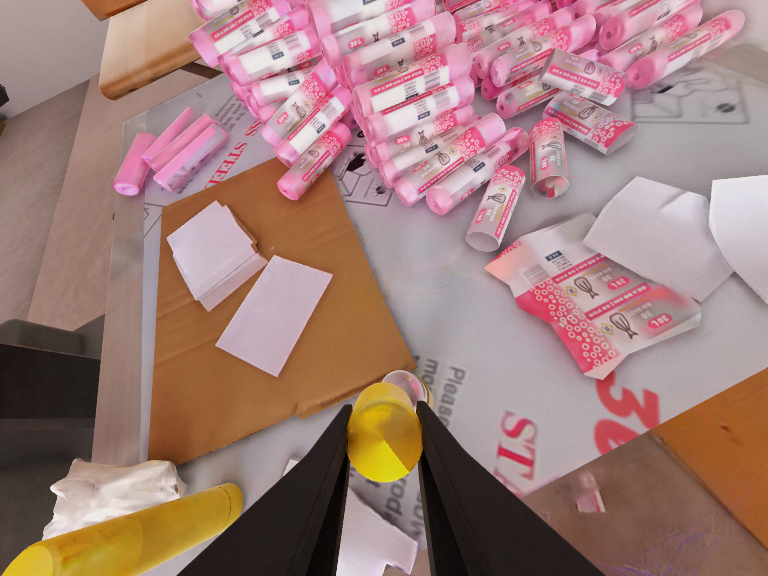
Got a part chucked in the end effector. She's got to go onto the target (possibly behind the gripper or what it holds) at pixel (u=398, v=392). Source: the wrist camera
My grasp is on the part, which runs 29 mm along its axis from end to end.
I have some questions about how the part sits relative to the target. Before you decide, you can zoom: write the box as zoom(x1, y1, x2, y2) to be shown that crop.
zoom(310, 340, 450, 480)
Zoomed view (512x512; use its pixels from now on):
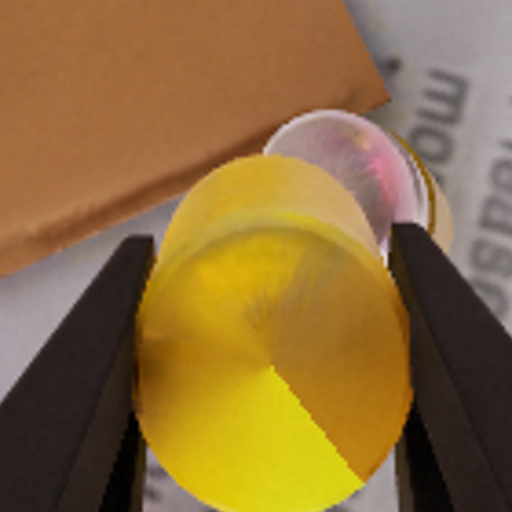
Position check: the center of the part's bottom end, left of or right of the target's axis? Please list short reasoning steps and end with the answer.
Leading end at (268, 268), target at (324, 190)
Gap along the axis ≈ 5.1 mm
Pushed straight on, it lands at (277, 268)
Its miss has a component of 48.0 px left
Scale that way ≈ 7.94 px/mm
Offset = 48.0 / 7.94 = 6.0 mm
Final answer: Left
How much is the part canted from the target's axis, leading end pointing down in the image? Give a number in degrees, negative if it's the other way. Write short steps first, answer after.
Leading end at (268, 268)
20 mm back along its center line: (271, 329)
If it were straight, that would be at (227, 267)
The difference has a component of 62.9 px down in the image
At about 11.31 px/mm, that's 62.9 / 11.31 = 5.6 mm
Its tail end leans asin(5.6 / 20) = 16° that way, so its leading end points up in the image
Final answer: -16
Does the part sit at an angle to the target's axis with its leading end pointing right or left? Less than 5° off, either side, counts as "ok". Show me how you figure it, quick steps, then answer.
Leading end at (268, 268)
20 mm back along its center line: (271, 329)
If it were straight, that would be at (227, 267)
The difference has a component of 40.9 px right
At about 9.86 px/mm, that's 40.9 / 9.86 = 4.1 mm
Its tail end leans asin(4.1 / 20) = 12° that way, so its leading end points left
Final answer: Left
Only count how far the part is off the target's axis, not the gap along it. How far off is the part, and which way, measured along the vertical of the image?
8.9 mm toward the bottom
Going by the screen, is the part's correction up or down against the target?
The correction is up on the screen.
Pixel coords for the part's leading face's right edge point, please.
(377, 261)
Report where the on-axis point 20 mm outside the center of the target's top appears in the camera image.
(295, 175)
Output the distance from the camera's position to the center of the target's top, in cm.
13.2 cm
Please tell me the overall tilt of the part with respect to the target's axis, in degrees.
20°
